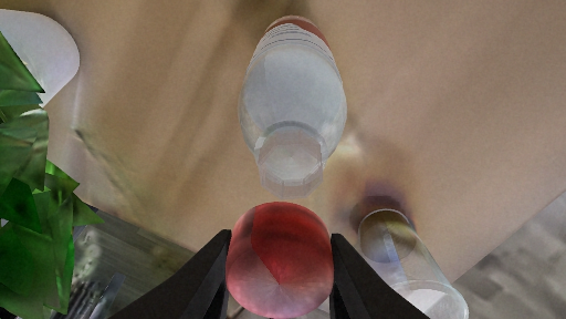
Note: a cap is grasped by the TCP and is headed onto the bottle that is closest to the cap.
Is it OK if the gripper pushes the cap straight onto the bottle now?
No. Shift the cap 3 mm right and 6 mm closer to the camera. Then push it straight on.
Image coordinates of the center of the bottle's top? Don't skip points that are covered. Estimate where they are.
[290, 173]
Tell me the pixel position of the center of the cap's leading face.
[281, 242]
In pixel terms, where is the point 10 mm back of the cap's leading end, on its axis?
[280, 265]
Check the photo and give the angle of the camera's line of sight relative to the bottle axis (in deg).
31
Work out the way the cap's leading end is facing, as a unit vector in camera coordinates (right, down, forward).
[0.02, -0.48, 0.88]
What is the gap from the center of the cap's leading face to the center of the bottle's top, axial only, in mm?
34
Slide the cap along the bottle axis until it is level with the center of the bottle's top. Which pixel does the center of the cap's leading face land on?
[283, 185]
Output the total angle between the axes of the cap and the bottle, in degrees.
1
